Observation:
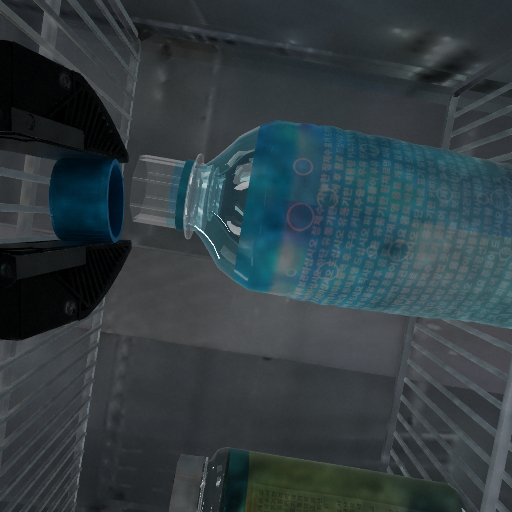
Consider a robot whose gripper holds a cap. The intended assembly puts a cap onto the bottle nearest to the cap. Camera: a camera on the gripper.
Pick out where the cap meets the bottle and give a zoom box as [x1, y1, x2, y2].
[30, 120, 190, 280]
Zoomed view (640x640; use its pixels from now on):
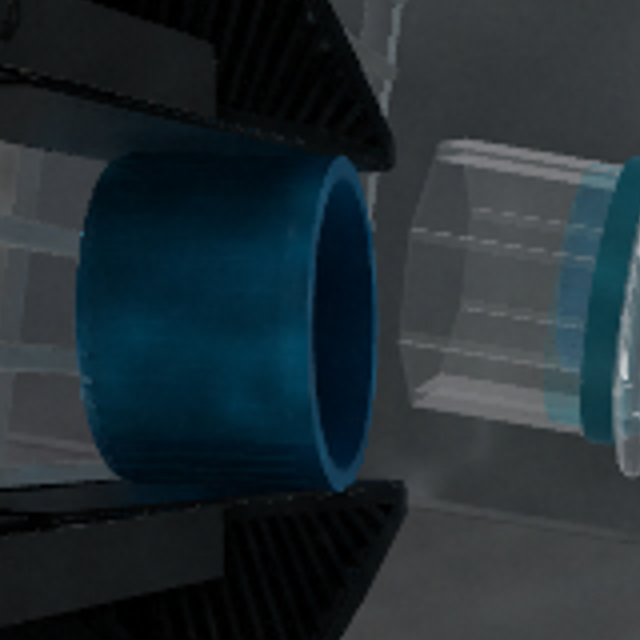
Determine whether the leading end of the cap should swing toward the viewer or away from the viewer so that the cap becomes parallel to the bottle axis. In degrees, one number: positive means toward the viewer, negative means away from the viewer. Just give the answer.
+5
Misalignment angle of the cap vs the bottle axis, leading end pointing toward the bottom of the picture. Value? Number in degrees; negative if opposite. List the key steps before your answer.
Leading end at [346, 326]
20 mm back along its center line: [127, 320]
If it were straight, that would be at [135, 291]
The difference has a component of 29.5 px toward the bottom of the picture
At about 10.69 px/mm, that's 29.5 / 10.69 = 2.8 mm
Its tail end leans asin(2.8 / 20) = 8° that way, so its leading end points toward the top of the picture
=> -8
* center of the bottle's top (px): [438, 271]
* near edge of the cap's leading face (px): [309, 321]
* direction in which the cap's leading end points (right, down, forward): [1.00, 0.02, 0.10]
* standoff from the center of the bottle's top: 7.9 mm
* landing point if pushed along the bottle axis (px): [429, 340]
